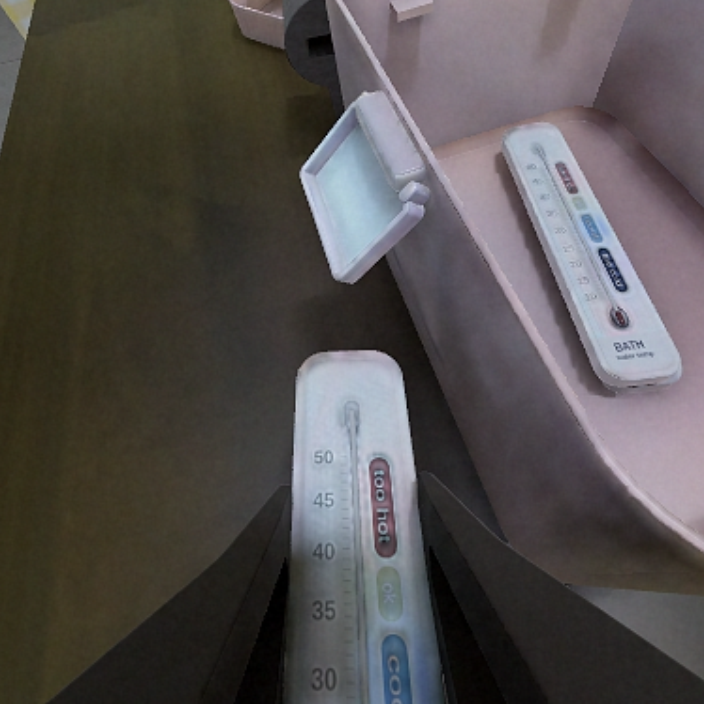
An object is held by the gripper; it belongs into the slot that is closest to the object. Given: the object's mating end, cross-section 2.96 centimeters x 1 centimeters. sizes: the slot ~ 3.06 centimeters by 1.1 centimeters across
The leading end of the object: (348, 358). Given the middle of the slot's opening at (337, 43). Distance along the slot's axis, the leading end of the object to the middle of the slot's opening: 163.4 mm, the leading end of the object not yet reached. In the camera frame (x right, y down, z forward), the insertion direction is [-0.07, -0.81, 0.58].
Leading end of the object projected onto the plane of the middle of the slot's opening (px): (313, 46)
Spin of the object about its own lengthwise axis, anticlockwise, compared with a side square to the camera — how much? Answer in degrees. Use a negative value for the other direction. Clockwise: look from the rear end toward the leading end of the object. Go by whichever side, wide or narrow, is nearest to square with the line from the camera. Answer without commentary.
-1
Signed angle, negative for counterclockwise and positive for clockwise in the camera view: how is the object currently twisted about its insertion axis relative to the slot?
7°
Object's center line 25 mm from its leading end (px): (352, 440)
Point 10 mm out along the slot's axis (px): (338, 54)
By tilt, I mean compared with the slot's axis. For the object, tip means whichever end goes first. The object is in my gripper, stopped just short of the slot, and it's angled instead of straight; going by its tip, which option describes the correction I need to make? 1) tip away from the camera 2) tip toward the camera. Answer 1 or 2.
2
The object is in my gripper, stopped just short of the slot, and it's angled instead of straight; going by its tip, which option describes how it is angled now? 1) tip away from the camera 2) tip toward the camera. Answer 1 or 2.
1
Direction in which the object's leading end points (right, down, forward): [0.00, -0.70, 0.71]
